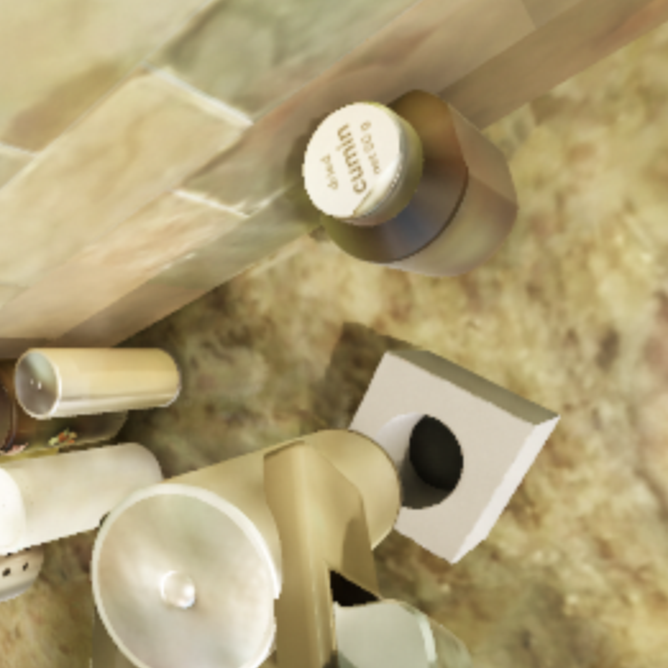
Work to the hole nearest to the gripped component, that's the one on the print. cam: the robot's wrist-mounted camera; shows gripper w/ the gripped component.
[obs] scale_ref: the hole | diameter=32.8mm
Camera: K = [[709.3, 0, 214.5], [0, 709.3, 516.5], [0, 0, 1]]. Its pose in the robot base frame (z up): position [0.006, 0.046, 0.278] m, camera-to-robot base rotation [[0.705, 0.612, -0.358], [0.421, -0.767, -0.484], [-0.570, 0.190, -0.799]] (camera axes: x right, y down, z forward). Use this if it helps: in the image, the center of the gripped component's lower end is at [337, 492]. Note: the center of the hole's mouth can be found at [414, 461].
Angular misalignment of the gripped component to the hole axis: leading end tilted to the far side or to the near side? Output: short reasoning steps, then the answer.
Leading end at [337, 492]
50 mm back along its center line: [257, 540]
If it were straight, that would be at [219, 537]
The difference has a component of 32.3 px to the near side
At about 4.49 px/mm, that's 32.3 / 4.49 = 7.2 mm
Its rear end leans asin(7.2 / 50) = 8° that way, so its leading end points to the far side
=> far side

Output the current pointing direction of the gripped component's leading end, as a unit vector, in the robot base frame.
[-0.13, -0.09, -0.99]

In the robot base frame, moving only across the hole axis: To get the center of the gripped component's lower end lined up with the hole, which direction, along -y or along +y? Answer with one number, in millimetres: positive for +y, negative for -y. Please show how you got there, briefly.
Move toward the bottom of the picture ≈ -0.5 mm, along [0.83, -0.56, 0.00]
Move to the far side ≈ 10.5 mm, along [-0.56, -0.83, 0.00]
y: -0.5 × -0.56 + 10.5 × -0.83 = -8.4 mm
=> -8.4

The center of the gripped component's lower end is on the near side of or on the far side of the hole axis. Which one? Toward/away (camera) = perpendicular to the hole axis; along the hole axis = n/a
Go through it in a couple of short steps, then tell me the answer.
Leading end at [337, 492], hole at [414, 461]
Gap along the axis ≈ 81.4 mm
Pushed straight in, it lands at [443, 452]
Its miss has a component of 30.9 px to the near side
Scale that way ≈ 2.94 px/mm
Offset = 30.9 / 2.94 = 10.5 mm
=> near side

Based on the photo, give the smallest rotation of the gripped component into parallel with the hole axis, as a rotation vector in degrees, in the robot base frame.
[5, -7, 0]

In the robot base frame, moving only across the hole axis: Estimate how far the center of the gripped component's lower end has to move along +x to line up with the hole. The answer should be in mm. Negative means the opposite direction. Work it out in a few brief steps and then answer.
Move toward the bottom of the picture ≈ -0.5 mm, along [0.83, -0.56, 0.00]
Move to the far side ≈ 10.5 mm, along [-0.56, -0.83, 0.00]
x: -0.5 × 0.83 + 10.5 × -0.56 = -6.3 mm
=> -6.3

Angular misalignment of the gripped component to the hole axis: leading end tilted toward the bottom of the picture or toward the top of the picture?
up

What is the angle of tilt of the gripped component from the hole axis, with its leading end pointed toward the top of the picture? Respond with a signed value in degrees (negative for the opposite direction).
3

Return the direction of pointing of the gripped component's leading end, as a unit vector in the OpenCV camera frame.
[0.44, -0.20, 0.88]

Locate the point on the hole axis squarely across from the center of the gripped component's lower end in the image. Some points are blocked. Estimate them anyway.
[300, 503]

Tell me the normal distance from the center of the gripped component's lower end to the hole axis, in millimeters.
10.5 mm
